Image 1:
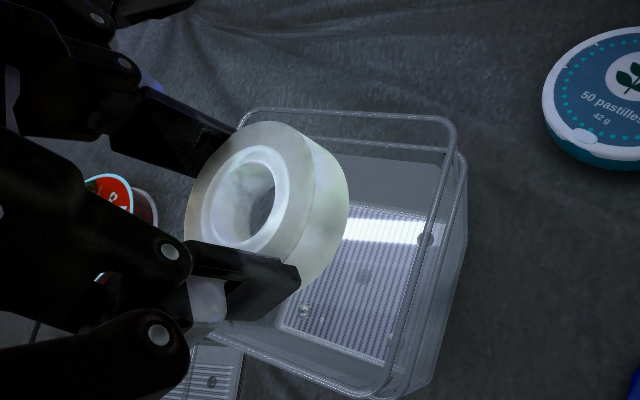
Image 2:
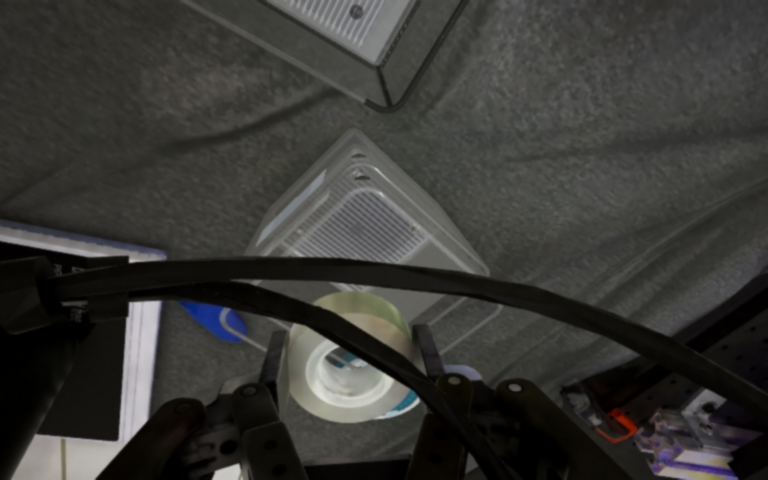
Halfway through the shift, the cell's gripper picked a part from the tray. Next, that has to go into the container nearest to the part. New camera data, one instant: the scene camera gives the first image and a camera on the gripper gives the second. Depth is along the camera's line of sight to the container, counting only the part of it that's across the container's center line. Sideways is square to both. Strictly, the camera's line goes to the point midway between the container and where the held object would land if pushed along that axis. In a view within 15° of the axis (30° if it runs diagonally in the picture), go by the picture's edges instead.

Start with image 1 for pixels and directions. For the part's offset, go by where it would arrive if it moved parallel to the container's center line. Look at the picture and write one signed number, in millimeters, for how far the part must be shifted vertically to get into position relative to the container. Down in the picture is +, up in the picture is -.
-2 mm
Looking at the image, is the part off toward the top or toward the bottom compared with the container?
It's off toward the bottom of the image.
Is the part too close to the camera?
Yes.
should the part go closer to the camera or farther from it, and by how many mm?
farther from the camera, 8 mm
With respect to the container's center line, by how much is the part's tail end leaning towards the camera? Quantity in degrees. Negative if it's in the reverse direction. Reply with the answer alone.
-4
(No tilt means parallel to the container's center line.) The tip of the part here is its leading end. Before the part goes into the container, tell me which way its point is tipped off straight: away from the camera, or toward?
Toward
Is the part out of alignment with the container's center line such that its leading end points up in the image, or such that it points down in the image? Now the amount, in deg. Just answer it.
11° up
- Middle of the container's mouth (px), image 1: [297, 221]
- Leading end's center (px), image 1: [281, 217]
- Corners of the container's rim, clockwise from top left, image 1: [248, 108], [455, 120], [374, 399], [157, 310]
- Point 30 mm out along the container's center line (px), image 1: [254, 186]
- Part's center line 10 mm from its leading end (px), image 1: [261, 208]
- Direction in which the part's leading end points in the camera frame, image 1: [0.58, 0.29, 0.76]
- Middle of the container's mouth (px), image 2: [365, 313]
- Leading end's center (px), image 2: [350, 345]
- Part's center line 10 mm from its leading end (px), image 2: [351, 358]
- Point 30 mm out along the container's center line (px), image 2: [370, 362]
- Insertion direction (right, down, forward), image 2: [-0.10, -0.56, 0.82]
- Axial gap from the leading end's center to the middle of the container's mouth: 18 mm
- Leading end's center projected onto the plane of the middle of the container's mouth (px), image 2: [348, 316]
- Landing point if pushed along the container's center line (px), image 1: [305, 236]
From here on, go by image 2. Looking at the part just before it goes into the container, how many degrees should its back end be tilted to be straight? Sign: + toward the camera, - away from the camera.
-12°
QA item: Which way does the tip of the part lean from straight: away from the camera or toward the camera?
The tip leans 12° away from the camera.
